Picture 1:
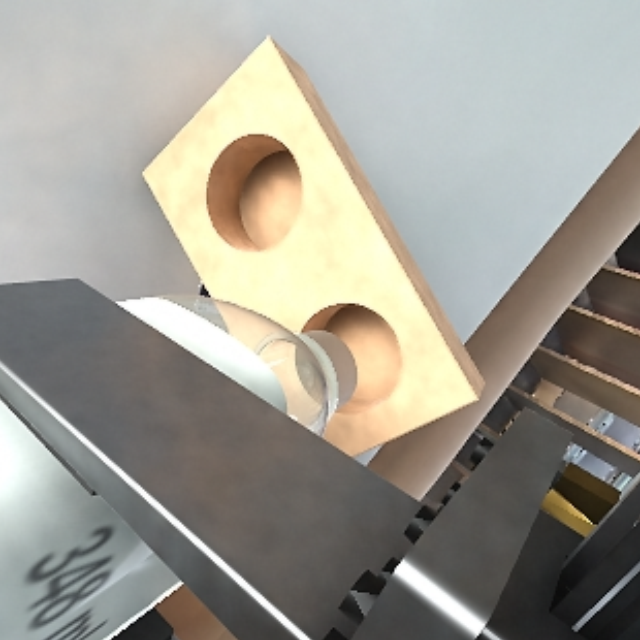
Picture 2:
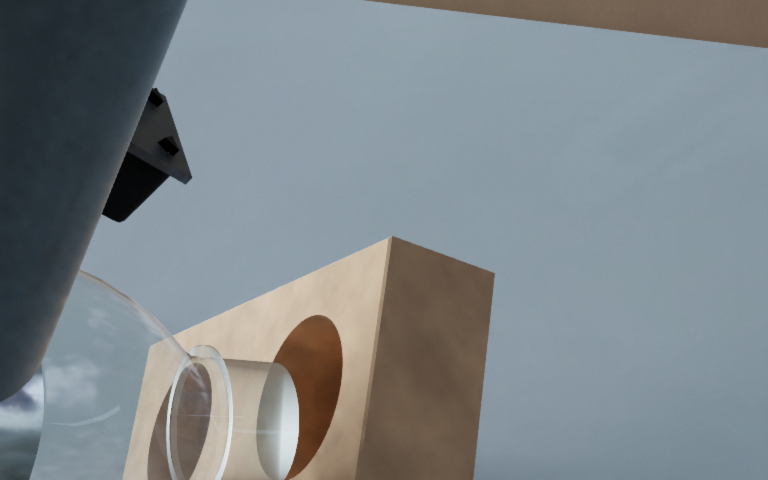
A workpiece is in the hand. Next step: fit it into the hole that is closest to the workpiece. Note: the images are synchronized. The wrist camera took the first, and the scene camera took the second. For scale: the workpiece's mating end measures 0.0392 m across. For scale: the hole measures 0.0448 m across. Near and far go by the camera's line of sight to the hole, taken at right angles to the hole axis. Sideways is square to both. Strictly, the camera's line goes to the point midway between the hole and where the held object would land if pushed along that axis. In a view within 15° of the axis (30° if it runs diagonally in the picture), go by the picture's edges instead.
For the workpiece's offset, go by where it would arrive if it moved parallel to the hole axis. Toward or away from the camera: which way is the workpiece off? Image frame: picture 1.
Away from the camera
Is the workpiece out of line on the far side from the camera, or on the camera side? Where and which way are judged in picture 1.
On the far side from the camera, 9.2 mm.
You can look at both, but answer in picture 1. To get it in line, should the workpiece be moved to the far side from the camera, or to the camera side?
To the camera side, 9.2 mm.
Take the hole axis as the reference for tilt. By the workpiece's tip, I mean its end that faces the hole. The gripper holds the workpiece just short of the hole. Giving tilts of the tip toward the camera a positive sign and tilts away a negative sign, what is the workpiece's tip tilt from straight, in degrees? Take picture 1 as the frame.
+11°
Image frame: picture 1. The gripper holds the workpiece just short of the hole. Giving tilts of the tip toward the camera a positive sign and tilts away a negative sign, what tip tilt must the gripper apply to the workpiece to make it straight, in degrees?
-11°
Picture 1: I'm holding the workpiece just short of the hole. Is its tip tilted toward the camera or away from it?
Toward the camera.
